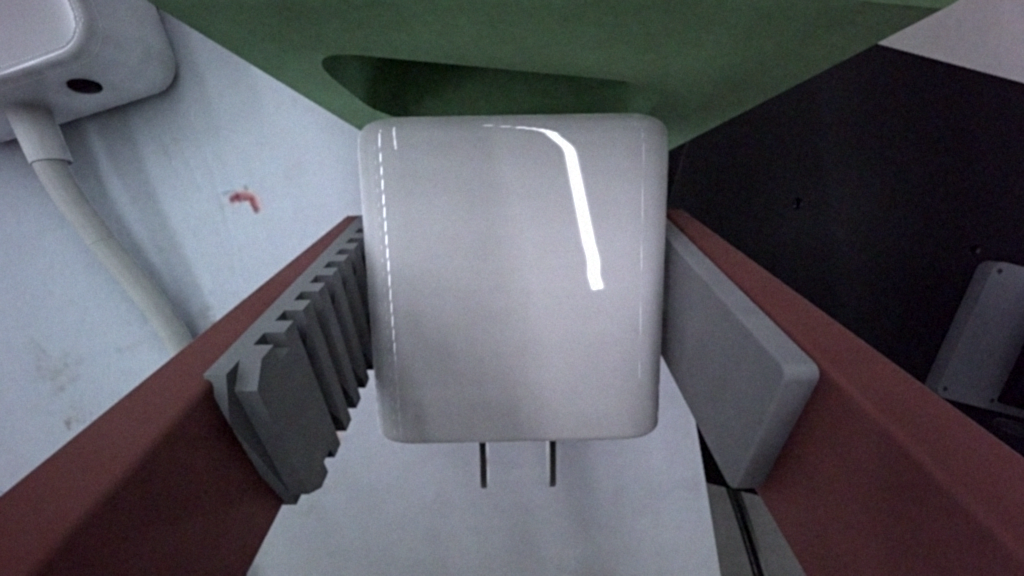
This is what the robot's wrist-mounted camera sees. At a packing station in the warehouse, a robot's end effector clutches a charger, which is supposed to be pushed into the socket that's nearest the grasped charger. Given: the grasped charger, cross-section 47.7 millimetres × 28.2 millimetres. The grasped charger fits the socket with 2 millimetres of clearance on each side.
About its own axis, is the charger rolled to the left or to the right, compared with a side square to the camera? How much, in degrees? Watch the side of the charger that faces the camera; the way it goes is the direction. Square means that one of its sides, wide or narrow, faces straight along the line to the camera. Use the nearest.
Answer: 1° right
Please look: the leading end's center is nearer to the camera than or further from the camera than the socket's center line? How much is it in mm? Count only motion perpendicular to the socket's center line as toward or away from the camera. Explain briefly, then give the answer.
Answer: Leading end at (512, 136), socket at (493, 105)
Gap along the axis ≈ 5.5 mm
Pushed straight in, it lands at (515, 102)
Its miss has a component of 5.5 px nearer to the camera
Scale that way ≈ 1.83 px/mm
Offset = 5.5 / 1.83 = 3.0 mm
Answer: 3.0 mm nearer
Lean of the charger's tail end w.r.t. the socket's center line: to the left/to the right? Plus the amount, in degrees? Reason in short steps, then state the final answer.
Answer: Leading end at (512, 136)
50 mm back along its center line: (517, 411)
If it were straight, that would be at (487, 407)
The difference has a component of 29.7 px to the right
At about 5.23 px/mm, that's 29.7 / 5.23 = 5.7 mm
Its tail end leans asin(5.7 / 50) = 7° that way, so its leading end points to the left
Answer: 7° right
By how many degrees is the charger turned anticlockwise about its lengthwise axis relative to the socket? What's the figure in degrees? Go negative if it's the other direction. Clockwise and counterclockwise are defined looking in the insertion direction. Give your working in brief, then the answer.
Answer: Across its leading end, its midline runs from (376, 138) to (648, 133)
Matched to the socket, that would run from (377, 139) to (649, 132)
So it's rolled about 1° clockwise
Answer: -1
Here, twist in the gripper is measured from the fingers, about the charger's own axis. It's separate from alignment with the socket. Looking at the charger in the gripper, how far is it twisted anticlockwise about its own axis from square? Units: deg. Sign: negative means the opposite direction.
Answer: 0
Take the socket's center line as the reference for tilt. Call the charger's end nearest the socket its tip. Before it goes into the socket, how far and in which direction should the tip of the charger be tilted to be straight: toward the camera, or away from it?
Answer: 2° toward the camera
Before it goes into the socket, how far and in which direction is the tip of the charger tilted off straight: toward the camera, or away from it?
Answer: 2° away from the camera
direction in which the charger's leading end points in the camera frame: [-0.02, -0.99, -0.14]
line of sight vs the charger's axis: 76°
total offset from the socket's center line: 4.8 mm
